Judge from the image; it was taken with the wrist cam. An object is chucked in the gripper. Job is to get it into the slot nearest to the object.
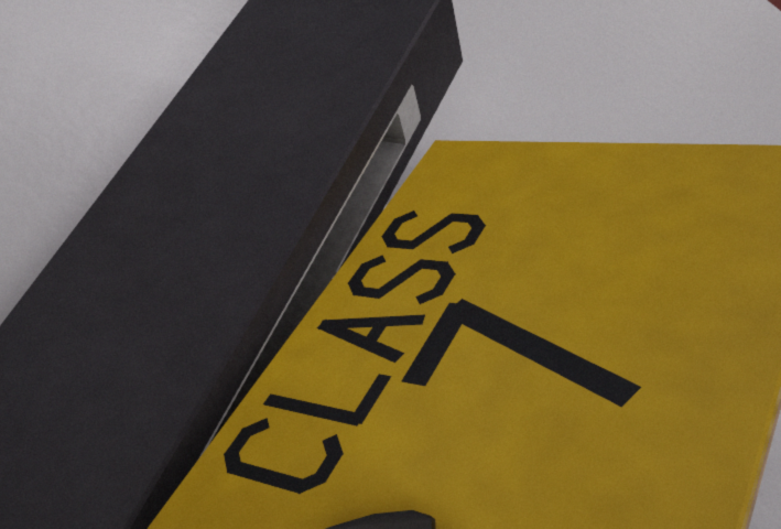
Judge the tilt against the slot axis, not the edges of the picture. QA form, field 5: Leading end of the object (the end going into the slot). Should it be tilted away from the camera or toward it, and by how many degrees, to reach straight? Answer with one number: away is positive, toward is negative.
-9°
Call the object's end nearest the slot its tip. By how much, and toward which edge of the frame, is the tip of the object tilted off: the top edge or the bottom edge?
4° toward the bottom edge
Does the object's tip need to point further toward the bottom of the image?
No
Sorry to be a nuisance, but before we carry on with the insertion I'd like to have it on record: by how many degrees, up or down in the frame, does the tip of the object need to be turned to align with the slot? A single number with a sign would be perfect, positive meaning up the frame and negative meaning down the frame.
+4°
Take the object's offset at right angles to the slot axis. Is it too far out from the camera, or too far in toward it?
Too far in toward the camera, 3.9 mm.
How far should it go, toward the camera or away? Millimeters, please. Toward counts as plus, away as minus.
-3.9 mm
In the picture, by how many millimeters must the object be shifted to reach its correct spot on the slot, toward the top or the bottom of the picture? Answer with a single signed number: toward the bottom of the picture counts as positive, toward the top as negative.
+1.9 mm
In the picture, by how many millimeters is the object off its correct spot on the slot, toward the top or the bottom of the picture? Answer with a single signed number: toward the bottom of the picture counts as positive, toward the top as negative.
-1.9 mm
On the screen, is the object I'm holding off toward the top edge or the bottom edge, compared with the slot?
top
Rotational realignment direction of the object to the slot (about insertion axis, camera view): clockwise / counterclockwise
counterclockwise
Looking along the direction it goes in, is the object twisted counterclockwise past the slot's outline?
No.
